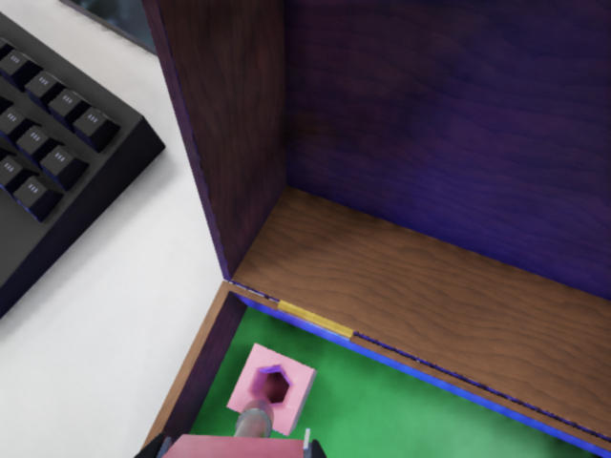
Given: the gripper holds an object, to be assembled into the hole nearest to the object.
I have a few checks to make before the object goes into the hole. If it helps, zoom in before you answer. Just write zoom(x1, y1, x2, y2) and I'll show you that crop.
zoom(180, 298, 340, 458)
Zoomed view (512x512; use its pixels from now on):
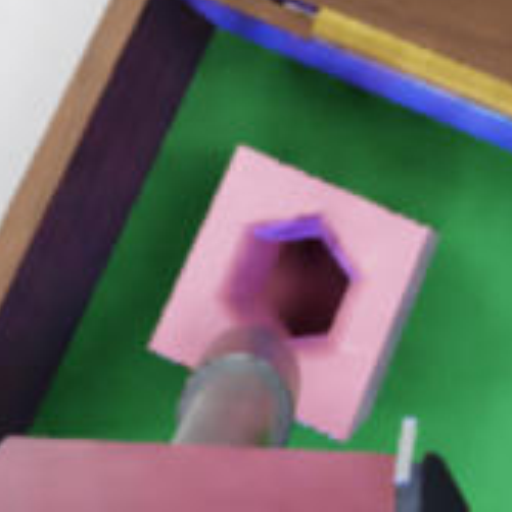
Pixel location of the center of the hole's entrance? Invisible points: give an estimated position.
(289, 288)
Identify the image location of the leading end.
(247, 379)
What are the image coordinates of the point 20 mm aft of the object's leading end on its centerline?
(228, 433)
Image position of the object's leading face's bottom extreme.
(246, 436)
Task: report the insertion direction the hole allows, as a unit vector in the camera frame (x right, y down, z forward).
[0.08, 0.33, 0.94]
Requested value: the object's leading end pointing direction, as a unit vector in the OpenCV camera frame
[-0.02, 0.18, 0.98]
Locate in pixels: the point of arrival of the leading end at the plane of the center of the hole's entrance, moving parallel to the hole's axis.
(273, 369)
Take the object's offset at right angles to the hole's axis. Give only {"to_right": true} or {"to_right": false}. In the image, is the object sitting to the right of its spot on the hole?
{"to_right": false}
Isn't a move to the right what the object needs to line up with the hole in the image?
Yes
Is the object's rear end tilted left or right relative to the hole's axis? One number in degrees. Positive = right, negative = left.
+5
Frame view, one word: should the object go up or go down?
up
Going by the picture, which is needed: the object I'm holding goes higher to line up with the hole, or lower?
higher
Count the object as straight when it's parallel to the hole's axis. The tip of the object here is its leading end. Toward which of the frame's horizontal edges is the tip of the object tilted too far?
Toward the top edge
